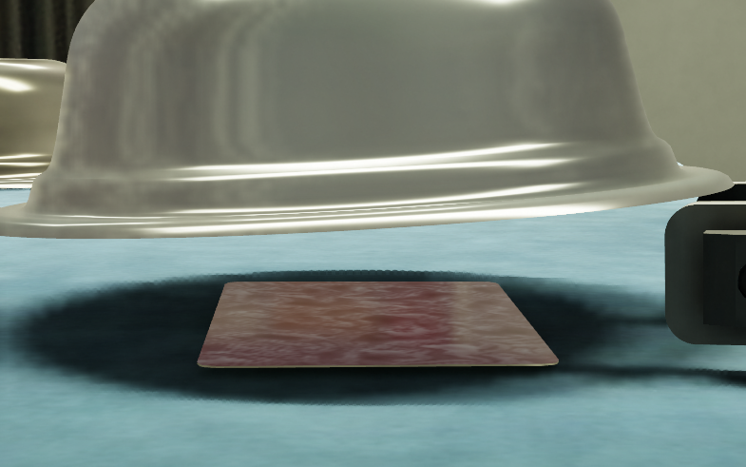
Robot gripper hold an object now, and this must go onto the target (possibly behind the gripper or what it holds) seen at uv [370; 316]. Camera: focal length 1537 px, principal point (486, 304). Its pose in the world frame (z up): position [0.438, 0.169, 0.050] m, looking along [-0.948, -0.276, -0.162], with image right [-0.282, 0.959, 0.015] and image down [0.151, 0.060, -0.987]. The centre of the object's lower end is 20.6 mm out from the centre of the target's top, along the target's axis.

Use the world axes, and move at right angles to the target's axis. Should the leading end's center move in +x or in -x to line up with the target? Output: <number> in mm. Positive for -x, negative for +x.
-5.5

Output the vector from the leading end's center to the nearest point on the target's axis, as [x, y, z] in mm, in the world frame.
[5.5, 4.3, 0.0]

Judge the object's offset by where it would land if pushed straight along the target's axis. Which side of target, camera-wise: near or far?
Far.

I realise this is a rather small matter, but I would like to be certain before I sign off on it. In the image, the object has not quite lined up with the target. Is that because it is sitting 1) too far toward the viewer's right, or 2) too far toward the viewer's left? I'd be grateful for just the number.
2

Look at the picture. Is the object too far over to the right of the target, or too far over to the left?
left

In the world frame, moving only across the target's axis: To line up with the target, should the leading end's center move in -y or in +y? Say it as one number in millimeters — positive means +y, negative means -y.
+4.3

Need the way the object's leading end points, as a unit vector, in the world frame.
[0.01, 0.07, -1.00]

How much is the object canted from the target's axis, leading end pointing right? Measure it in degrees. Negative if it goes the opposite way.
+4

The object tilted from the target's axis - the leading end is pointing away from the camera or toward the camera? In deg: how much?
2° toward

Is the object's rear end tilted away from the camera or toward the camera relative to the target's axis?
away
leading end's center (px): (359, 200)
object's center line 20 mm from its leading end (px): (352, 90)
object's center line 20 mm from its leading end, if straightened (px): (359, 90)
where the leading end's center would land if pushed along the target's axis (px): (359, 310)
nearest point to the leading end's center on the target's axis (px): (370, 203)
